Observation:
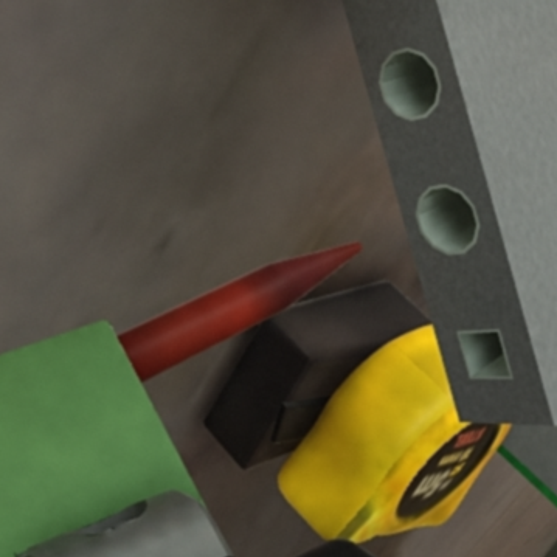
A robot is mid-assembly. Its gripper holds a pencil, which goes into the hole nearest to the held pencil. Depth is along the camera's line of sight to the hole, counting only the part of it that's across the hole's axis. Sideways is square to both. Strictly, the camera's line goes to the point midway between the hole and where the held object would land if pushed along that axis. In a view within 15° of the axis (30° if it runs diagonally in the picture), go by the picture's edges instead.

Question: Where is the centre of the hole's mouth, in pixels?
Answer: (446, 219)

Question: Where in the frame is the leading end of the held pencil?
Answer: (361, 245)

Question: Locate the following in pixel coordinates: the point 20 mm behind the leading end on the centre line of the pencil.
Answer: (262, 293)

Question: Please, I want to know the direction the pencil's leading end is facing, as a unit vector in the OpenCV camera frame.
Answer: [0.78, -0.29, 0.55]

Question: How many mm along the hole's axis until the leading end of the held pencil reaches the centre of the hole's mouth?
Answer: 19.6 mm

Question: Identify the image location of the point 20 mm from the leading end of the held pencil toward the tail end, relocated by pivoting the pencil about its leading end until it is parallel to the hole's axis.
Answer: (276, 284)

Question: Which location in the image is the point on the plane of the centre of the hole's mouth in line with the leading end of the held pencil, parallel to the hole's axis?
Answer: (430, 212)

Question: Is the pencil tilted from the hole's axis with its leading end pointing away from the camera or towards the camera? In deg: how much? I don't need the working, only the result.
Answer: 11 deg towards

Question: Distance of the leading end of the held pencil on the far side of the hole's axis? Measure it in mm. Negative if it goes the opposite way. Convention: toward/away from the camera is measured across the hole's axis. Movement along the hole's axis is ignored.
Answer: +2.4

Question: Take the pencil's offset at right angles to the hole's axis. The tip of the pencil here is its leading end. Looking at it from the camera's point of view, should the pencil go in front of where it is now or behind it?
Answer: front

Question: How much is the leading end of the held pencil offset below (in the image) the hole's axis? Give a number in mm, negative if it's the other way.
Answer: -2.3

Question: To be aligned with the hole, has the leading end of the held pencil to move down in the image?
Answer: yes
